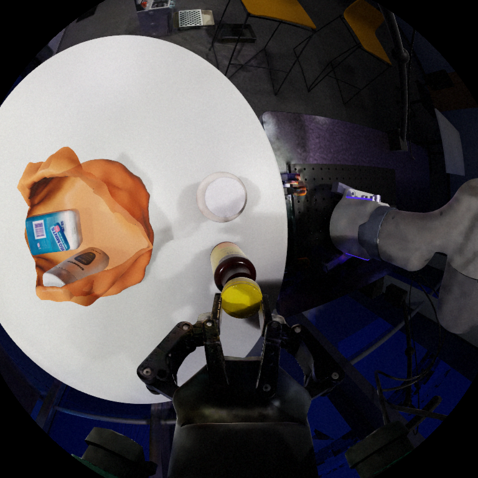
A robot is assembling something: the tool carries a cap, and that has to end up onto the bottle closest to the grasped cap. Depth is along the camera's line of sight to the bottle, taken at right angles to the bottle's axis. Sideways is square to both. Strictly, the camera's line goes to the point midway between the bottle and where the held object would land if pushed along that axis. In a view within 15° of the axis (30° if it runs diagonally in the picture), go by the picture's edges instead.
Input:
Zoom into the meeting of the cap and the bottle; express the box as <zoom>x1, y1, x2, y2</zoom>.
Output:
<zoom>190, 230, 290, 330</zoom>
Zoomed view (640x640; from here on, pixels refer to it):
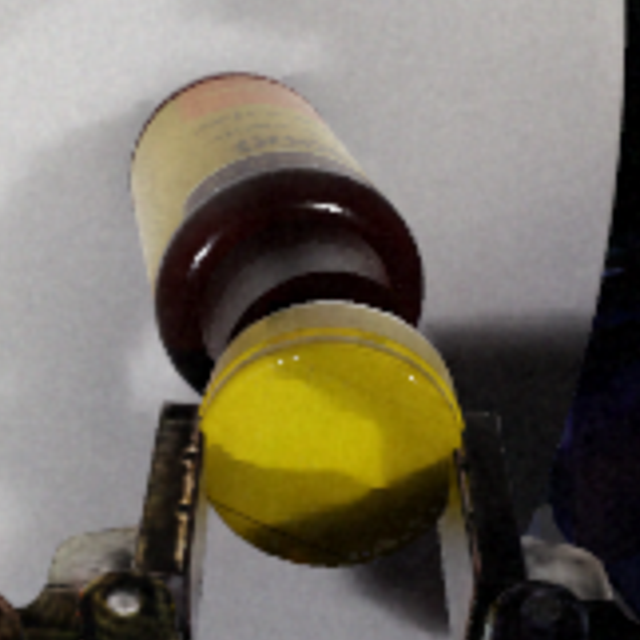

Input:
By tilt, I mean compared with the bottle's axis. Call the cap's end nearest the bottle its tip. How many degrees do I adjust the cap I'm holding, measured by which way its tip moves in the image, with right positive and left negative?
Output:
-13°

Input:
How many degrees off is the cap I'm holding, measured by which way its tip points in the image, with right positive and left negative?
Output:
13°

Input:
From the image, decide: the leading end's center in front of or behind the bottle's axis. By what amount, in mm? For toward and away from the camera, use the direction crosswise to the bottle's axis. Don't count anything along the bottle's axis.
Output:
5.0 mm behind

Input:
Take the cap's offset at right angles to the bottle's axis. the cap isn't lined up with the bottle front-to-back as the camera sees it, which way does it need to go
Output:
forward, toward the camera
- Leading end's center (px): (330, 415)
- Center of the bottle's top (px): (322, 363)
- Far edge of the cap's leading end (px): (374, 511)
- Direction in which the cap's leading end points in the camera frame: [0.03, -0.23, 0.97]
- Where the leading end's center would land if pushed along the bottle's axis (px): (320, 393)
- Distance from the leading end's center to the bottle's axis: 5.5 mm
